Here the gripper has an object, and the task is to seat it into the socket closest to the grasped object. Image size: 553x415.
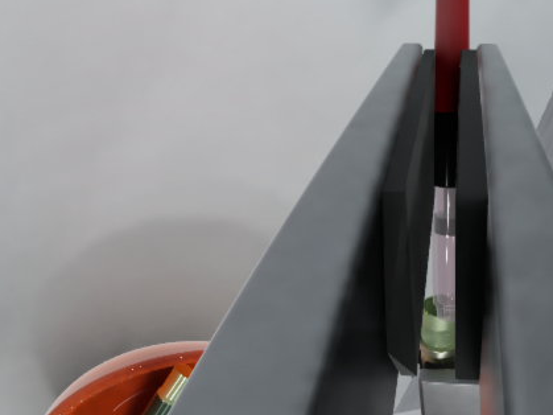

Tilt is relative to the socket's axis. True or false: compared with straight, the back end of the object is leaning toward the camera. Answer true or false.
false

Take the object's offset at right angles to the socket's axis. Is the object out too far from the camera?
No

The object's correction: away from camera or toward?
Away from the camera.

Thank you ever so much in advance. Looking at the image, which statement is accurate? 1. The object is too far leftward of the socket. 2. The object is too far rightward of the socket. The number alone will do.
2

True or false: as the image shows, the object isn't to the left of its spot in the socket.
True
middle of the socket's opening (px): (440, 305)
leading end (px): (450, 315)
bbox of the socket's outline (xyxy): [424, 295, 455, 316]
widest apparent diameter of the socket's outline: 32 px
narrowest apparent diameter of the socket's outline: 21 px
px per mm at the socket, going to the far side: 3.0
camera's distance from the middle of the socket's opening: 11.6 cm
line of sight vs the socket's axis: 46°
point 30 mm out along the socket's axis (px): (439, 195)
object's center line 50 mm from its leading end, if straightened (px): (451, 93)
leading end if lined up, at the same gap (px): (439, 294)
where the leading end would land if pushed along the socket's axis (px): (450, 326)
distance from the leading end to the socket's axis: 7 mm
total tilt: 16°
